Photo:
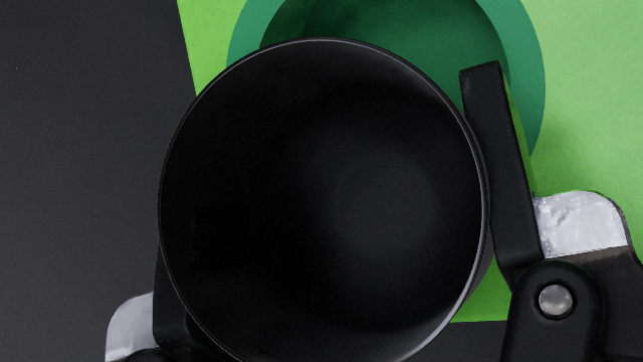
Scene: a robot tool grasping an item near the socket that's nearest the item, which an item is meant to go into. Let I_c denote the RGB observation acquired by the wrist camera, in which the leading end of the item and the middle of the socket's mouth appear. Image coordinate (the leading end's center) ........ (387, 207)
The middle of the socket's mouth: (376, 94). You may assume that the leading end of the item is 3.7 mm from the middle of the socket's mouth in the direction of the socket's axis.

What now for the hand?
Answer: Tilt the item's back end 3° to the right and 16° toward the bottom of the picture, pivoting on its leading end. Move the item 3.7 mm to the left and 24.3 mm toward the top of the picture. Then slide it straight in.
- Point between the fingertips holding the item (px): (336, 123)
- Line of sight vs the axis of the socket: 15°
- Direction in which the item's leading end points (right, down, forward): [0.30, 0.03, 0.95]
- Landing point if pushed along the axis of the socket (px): (390, 202)
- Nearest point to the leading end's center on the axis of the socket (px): (372, 96)
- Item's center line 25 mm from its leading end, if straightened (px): (362, 245)
